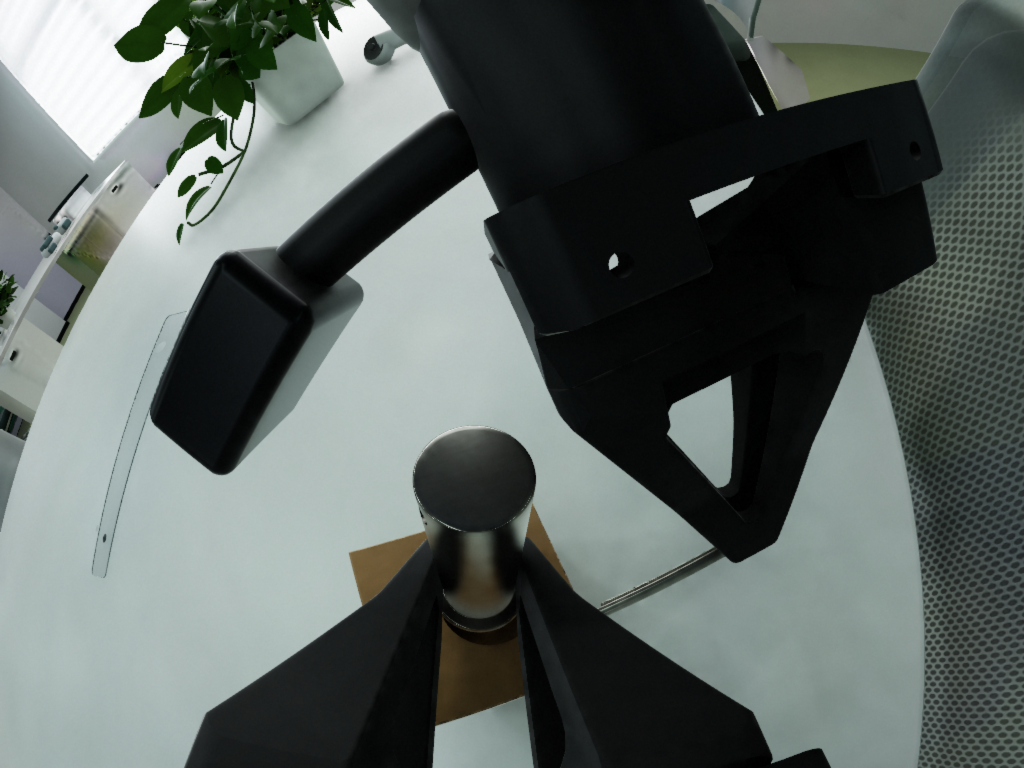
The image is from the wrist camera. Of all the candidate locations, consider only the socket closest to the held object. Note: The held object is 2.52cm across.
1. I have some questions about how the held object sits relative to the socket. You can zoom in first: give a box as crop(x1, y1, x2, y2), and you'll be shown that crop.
crop(330, 430, 590, 690)
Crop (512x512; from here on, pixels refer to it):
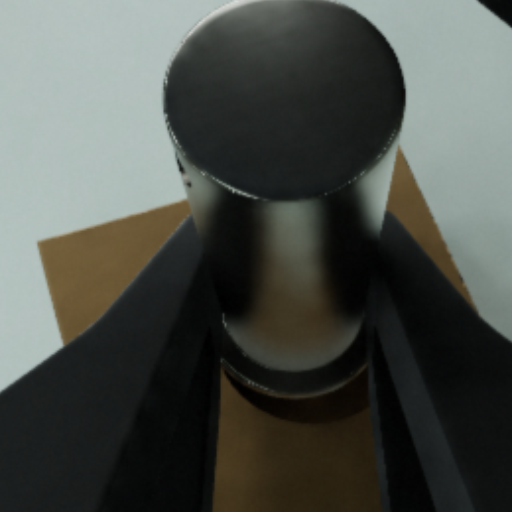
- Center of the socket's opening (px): [311, 328]
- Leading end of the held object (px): [293, 311]
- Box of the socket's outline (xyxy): [213, 239, 409, 422]
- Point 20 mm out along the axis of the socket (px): [312, 290]
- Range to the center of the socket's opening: 13.9 cm
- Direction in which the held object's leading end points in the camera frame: [-0.05, 0.64, 0.76]
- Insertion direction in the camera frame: [-0.05, 0.64, 0.76]
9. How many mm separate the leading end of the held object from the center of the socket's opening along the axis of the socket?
Can't tell exactly when looking along the axis: roughly 0 to 13 mm. A side view would help.
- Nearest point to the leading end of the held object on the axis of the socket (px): [312, 314]
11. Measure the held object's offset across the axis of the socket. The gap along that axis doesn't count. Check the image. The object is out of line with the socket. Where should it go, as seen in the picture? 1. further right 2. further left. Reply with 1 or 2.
1
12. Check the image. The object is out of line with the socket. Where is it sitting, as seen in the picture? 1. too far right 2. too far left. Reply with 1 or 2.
2
